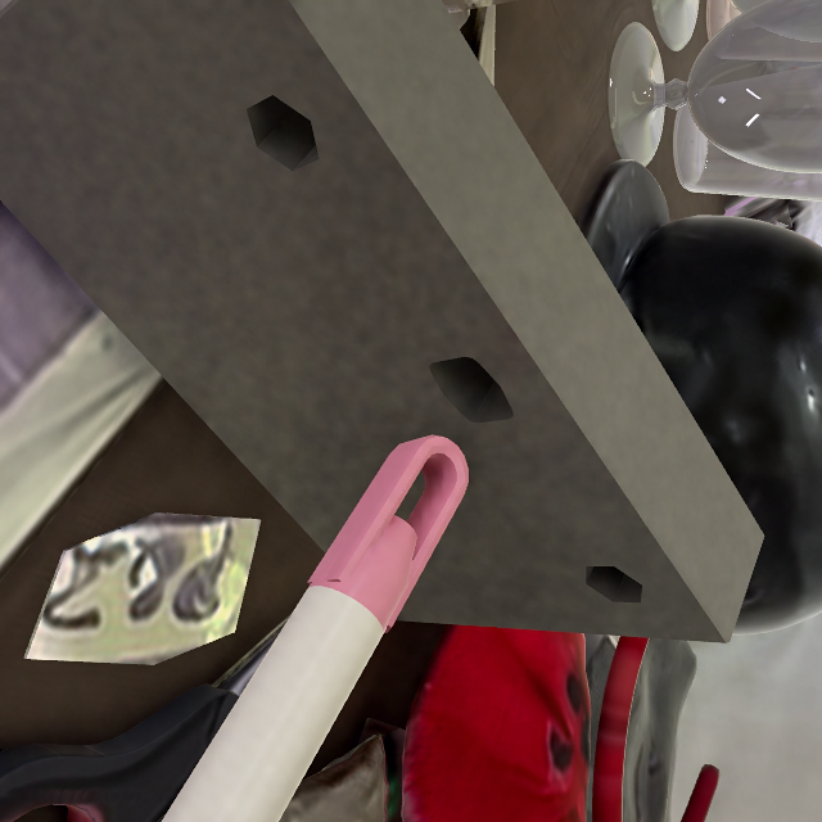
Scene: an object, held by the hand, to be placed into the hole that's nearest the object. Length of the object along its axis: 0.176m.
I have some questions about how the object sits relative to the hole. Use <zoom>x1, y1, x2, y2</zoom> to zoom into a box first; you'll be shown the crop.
<zoom>140, 260, 580, 700</zoom>
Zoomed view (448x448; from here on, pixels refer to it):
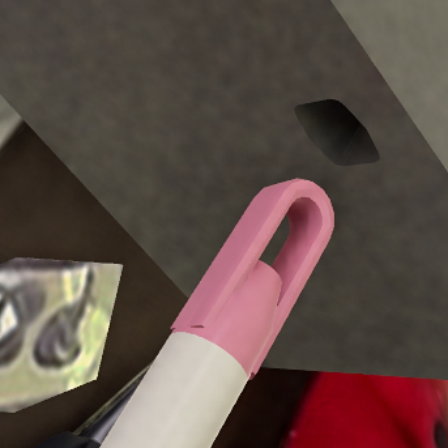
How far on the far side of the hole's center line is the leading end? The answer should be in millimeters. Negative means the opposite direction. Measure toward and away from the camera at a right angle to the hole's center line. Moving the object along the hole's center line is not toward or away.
-2.0
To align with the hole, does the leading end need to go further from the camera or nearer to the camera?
further
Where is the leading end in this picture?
(307, 191)
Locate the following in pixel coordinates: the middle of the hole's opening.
(336, 133)
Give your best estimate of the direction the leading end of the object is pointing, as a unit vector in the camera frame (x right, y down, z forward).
[0.45, -0.71, 0.54]
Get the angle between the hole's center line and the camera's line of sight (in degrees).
54°
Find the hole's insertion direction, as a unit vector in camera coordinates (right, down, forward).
[0.45, -0.70, 0.55]
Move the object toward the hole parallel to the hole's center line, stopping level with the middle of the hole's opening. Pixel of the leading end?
(344, 129)
